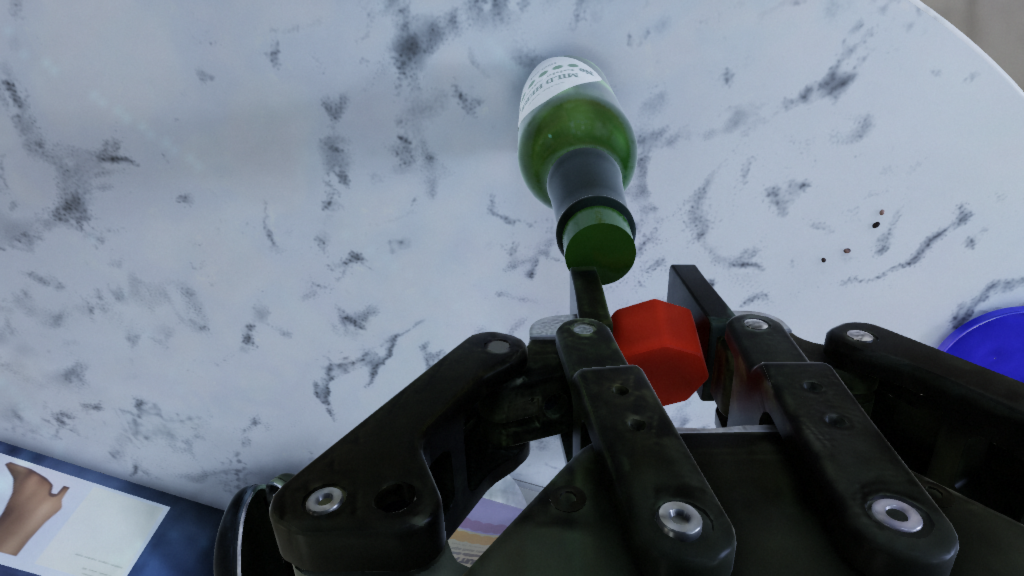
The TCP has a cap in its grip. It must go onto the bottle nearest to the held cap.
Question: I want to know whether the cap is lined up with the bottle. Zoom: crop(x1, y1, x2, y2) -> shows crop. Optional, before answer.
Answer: crop(510, 150, 770, 410)
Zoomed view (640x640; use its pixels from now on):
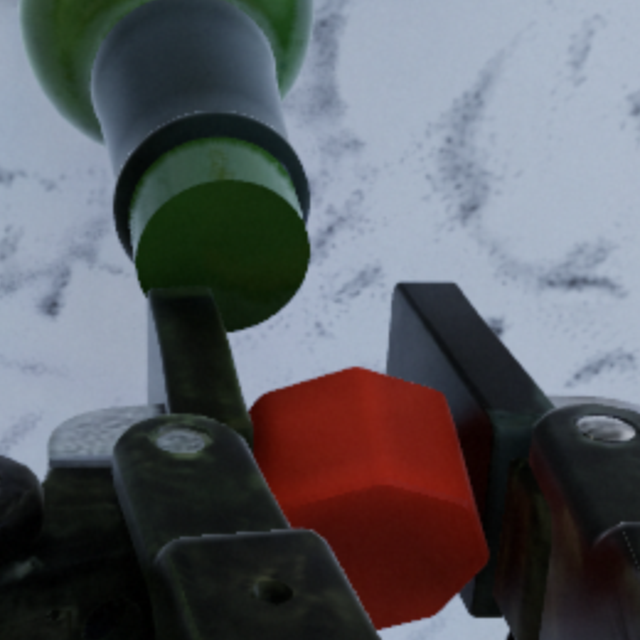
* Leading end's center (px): (338, 453)
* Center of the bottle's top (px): (222, 259)
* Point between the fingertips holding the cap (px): (294, 365)
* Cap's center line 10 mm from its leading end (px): (356, 529)
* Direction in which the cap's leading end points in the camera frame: [0.00, -0.67, 0.74]
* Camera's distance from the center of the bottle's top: 16.6 cm
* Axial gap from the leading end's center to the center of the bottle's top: 26.9 mm
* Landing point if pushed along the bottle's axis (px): (297, 317)
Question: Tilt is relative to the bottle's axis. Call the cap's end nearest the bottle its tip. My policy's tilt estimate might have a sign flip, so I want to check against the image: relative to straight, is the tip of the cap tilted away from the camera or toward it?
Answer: The tip is tilted toward the camera.
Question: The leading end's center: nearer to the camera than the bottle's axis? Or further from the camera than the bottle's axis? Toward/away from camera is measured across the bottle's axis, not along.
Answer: Further
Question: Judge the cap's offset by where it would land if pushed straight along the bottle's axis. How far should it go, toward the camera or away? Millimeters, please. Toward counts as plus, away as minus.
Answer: +10.3 mm
